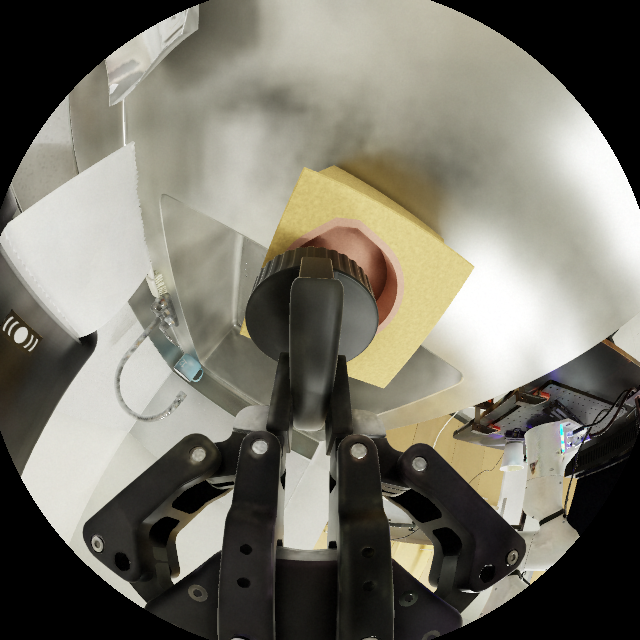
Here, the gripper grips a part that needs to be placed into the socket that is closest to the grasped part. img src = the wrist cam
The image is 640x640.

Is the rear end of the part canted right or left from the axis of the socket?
Right

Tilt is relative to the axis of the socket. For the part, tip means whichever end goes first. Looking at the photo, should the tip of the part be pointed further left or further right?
It should be pointed further right.

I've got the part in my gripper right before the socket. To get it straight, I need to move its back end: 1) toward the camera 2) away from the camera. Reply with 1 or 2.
1

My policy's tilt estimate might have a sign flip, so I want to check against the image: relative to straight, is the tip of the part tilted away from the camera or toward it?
The tip is tilted toward the camera.

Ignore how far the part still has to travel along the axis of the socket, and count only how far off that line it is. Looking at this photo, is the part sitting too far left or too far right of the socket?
It's sitting too far left.

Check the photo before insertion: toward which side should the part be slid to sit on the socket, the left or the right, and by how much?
The right, 15.6 mm

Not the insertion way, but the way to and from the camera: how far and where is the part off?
4.2 mm too far from the camera
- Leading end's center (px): x=312, y=302
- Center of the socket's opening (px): x=339, y=292
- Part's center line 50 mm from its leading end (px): x=310, y=373
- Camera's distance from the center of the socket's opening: 13.7 cm
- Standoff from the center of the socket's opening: 6.9 mm
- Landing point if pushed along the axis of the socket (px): x=313, y=297
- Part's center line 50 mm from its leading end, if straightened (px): x=303, y=358
